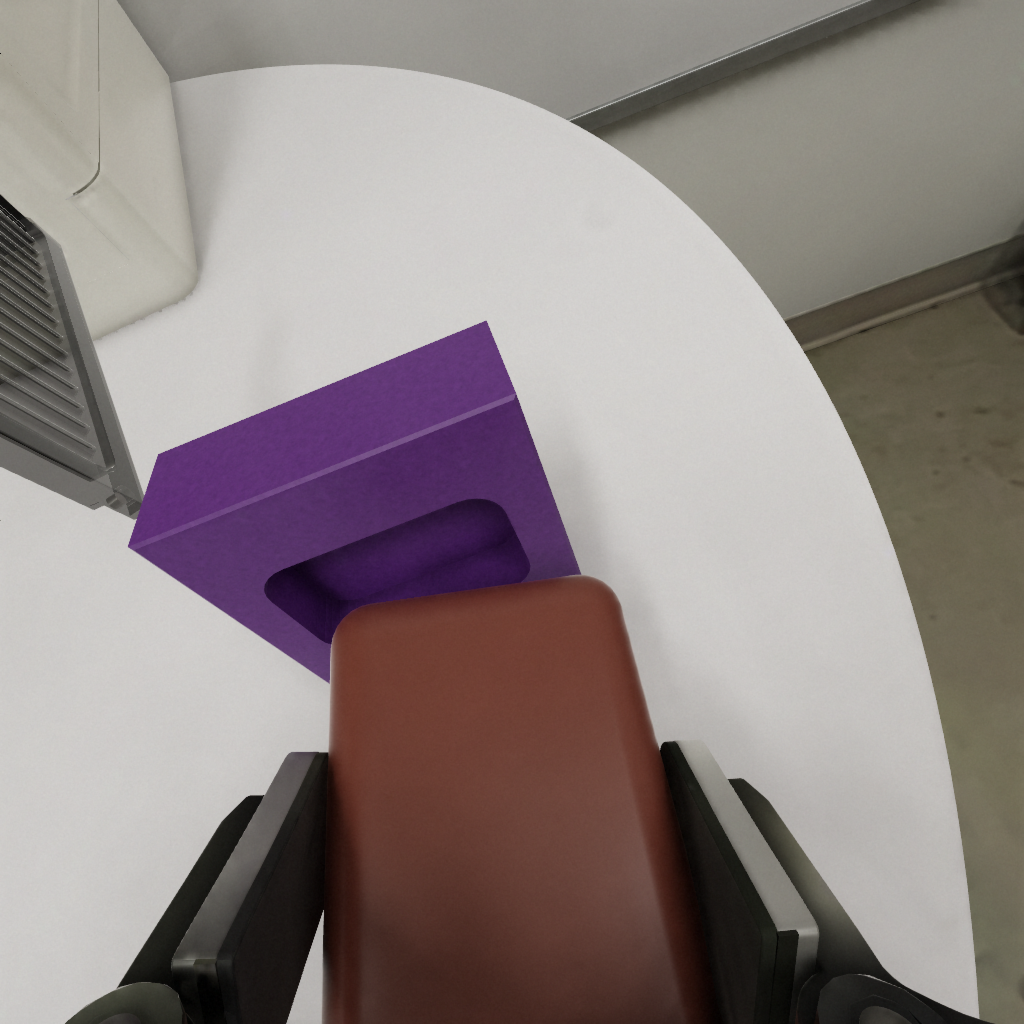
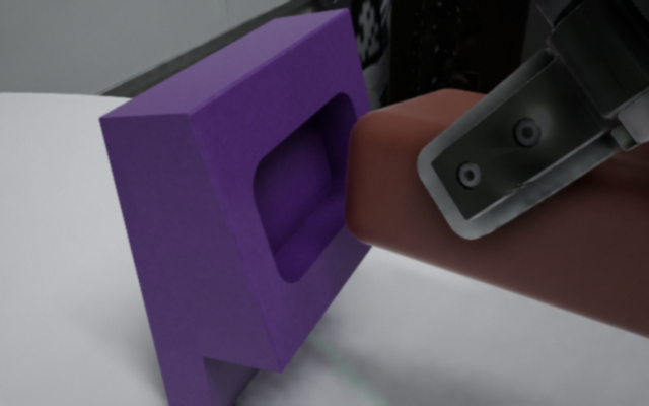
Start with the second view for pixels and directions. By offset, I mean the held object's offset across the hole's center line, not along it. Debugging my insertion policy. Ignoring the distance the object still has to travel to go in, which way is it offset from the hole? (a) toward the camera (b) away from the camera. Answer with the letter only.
b
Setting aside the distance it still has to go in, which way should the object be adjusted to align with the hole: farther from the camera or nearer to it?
Nearer
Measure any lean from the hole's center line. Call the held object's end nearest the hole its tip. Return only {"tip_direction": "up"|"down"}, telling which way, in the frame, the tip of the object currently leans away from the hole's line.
{"tip_direction": "up"}
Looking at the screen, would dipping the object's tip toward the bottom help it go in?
Yes
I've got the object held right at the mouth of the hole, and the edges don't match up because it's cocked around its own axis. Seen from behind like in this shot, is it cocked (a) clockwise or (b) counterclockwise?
a
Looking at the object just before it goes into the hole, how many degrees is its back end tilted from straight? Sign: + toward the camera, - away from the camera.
+2°
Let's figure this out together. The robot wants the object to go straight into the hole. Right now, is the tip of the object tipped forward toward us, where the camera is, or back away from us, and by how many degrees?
Back away from us, 2 degrees.
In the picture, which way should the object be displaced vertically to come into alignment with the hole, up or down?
Down
